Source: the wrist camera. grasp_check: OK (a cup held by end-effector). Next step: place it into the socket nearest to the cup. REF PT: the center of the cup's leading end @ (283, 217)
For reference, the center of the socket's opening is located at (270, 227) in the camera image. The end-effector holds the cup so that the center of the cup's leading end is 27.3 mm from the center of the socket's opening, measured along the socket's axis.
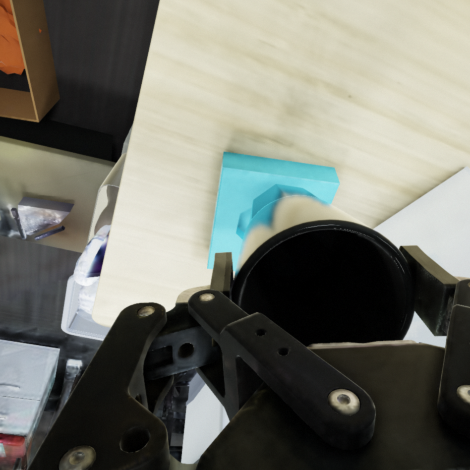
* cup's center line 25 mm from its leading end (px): (287, 228)
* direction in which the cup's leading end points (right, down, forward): [-0.05, -0.29, 0.96]
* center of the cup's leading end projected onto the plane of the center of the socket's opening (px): (280, 195)
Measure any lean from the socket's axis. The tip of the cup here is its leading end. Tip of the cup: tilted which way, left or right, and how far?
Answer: 4.2° to the left
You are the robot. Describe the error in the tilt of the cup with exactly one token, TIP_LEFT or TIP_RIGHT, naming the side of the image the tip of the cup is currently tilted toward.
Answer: TIP_LEFT
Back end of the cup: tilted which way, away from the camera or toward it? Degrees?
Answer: Toward the camera, 25.0°
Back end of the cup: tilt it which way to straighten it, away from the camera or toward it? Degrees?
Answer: Away from the camera, 25.0°
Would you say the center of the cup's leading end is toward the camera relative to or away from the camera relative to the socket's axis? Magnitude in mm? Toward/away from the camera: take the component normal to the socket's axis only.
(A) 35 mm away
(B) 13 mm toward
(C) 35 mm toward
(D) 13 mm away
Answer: C
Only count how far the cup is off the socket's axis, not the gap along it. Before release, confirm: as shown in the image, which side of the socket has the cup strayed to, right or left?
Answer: Right
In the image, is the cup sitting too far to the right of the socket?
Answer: Yes
